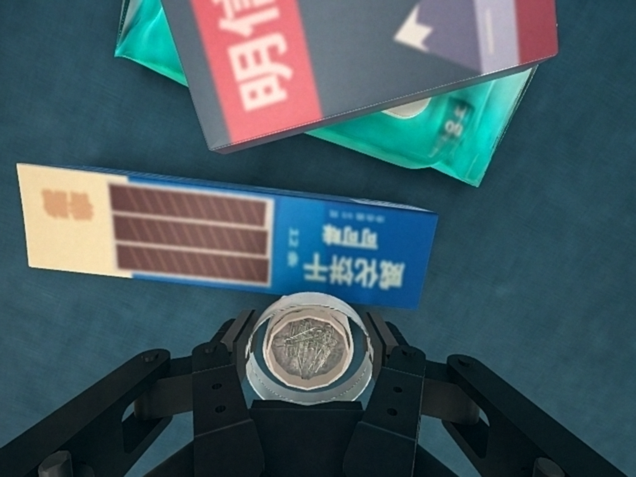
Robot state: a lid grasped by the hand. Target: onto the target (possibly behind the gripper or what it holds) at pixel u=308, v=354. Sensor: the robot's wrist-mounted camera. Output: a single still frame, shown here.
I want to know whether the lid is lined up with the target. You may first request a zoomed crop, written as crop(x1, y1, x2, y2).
crop(170, 200, 440, 470)
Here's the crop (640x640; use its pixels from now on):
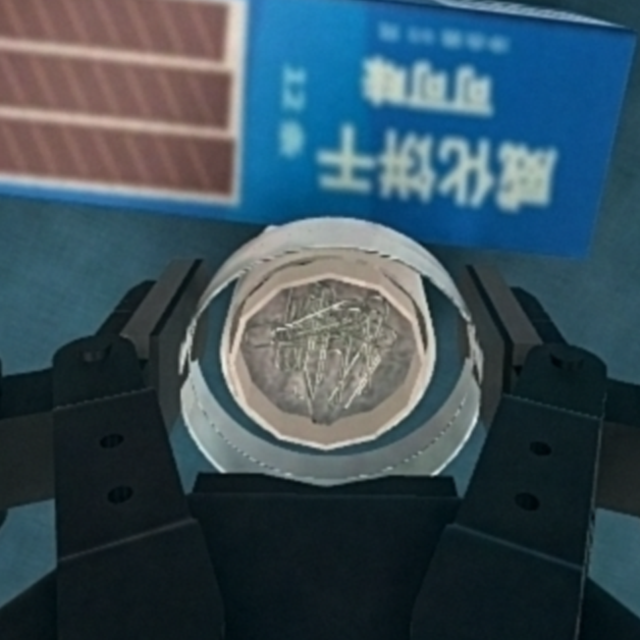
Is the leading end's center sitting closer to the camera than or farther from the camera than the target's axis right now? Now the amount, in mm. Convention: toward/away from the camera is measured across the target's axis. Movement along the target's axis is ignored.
closer, 23.6 mm
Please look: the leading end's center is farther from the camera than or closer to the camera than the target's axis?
closer
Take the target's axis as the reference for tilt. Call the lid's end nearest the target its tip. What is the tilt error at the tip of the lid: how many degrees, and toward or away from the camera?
2° toward the camera
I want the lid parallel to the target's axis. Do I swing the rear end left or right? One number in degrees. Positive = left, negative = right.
-1
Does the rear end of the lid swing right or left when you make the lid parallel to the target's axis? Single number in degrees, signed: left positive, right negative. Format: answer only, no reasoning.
-1
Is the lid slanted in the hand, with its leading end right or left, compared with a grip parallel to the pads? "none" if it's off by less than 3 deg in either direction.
none
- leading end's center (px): (332, 342)
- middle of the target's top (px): (328, 364)
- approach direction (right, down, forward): [-0.03, -0.22, 0.98]
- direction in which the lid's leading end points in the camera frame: [-0.02, -0.25, 0.97]
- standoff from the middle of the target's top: 26.7 mm
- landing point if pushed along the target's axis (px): (332, 279)
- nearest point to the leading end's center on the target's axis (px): (327, 440)
